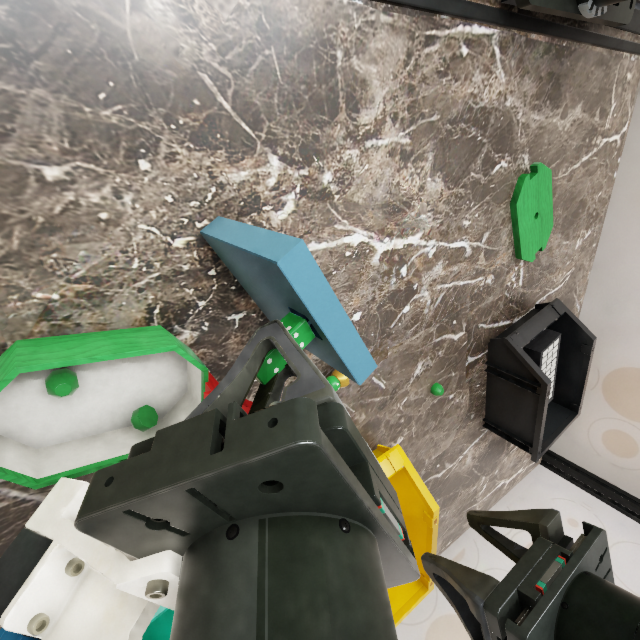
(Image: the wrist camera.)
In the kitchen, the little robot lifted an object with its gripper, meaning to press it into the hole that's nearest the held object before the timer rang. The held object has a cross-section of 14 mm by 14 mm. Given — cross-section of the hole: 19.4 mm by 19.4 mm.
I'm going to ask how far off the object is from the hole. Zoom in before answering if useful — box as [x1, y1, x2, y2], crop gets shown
[230, 290, 340, 400]
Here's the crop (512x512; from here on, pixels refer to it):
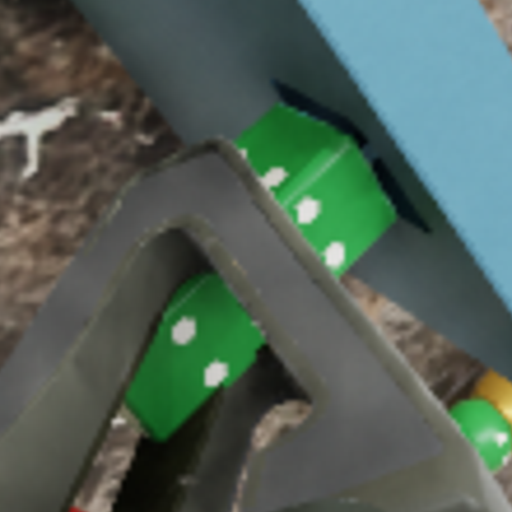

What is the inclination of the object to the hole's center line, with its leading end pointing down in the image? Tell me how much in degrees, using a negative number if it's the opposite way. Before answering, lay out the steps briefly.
Leading end at (339, 157)
20 mm back along its center line: (210, 282)
If it were straight, that would be at (209, 285)
The difference has a component of 1.7 px up in the image
At about 9.38 px/mm, that's 1.7 / 9.38 = 0.2 mm
Its rear end leans asin(0.2 / 20) = 1° that way, so its leading end points down in the image
Final answer: 1

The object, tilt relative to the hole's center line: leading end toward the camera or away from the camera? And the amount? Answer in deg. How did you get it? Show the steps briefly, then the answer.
If it were straight, the object would be seen about 78° from end-on
It's seen about 72° from end-on
Its rear end leans 78 - 72 = 6° toward the camera, so its leading end points away from the camera
Final answer: 6° away

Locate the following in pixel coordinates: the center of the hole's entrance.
(348, 154)

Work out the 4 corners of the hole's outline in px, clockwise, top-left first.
(261, 71), (356, 123), (436, 239), (341, 181)

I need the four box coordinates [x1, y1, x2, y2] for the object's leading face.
[275, 95, 404, 220]

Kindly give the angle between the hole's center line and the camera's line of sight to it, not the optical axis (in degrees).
78

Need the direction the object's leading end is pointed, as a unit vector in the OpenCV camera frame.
[0.67, -0.66, 0.34]

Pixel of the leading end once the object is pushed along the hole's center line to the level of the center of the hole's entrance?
(350, 147)
